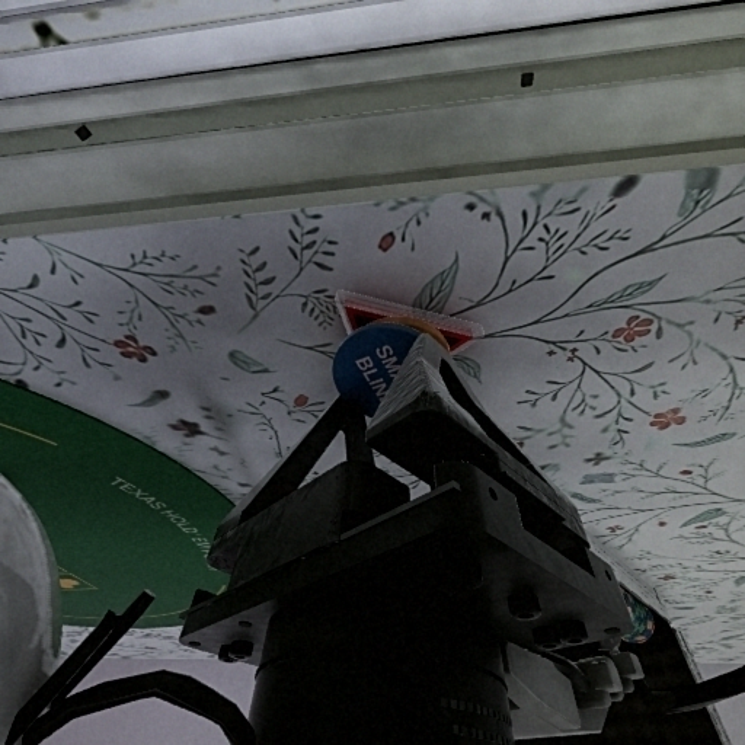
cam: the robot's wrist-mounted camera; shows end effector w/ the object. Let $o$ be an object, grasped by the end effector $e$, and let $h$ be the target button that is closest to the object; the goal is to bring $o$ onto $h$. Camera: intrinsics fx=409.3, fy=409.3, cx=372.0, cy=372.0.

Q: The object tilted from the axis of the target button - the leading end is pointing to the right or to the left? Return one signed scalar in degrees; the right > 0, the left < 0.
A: 8

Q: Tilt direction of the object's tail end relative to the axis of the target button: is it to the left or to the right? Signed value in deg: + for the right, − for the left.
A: -8

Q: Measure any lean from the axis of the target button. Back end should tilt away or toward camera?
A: away

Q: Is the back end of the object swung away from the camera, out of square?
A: No

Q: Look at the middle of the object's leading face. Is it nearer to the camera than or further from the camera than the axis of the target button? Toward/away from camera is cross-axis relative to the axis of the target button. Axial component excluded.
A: nearer

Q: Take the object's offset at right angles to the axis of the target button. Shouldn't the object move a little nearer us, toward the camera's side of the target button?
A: No
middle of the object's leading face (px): (389, 371)
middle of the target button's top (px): (397, 367)
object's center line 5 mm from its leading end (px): (387, 378)
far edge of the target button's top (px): (397, 403)
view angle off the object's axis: 35 degrees
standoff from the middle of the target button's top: 7.2 mm
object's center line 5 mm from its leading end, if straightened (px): (389, 379)
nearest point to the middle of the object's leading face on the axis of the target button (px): (397, 378)
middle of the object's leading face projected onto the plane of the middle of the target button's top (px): (389, 360)
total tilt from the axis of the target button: 12 degrees
